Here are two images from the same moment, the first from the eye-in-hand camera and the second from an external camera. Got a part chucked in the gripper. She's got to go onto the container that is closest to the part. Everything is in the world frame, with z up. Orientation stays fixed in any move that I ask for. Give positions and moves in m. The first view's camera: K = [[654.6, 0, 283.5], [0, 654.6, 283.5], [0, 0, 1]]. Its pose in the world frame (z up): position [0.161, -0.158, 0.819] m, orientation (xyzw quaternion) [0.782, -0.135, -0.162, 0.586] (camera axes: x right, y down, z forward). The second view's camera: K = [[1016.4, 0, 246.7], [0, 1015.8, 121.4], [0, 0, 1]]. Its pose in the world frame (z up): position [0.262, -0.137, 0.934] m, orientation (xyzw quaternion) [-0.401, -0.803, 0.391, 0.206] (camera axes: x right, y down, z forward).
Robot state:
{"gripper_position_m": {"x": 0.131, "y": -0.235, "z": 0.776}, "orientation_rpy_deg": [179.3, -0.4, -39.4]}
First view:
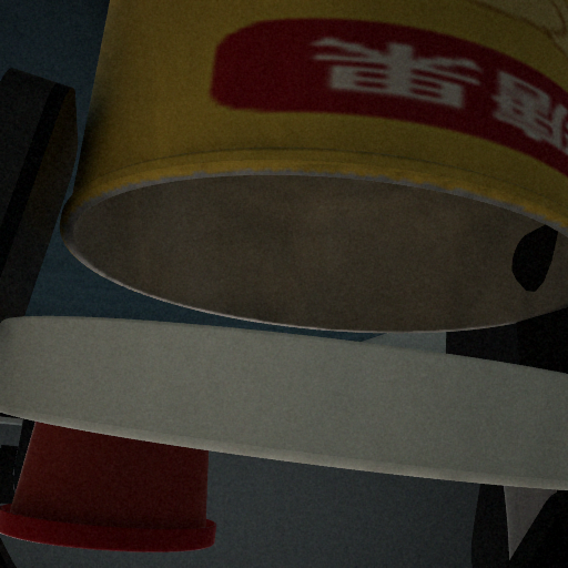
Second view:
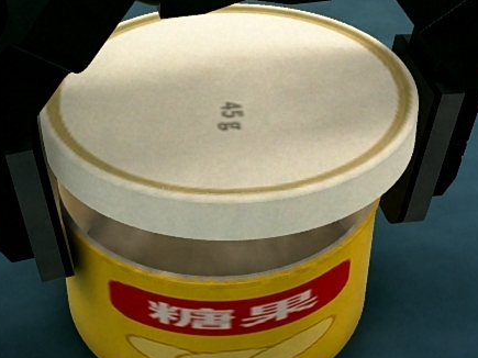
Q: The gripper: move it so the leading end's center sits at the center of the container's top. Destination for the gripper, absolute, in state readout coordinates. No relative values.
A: {"x": 0.130, "y": -0.240, "z": 0.763}

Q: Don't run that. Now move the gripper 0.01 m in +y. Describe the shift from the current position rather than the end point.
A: {"x": 0.000, "y": 0.010, "z": 0.000}

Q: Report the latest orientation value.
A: [179.3, -0.4, -39.4]
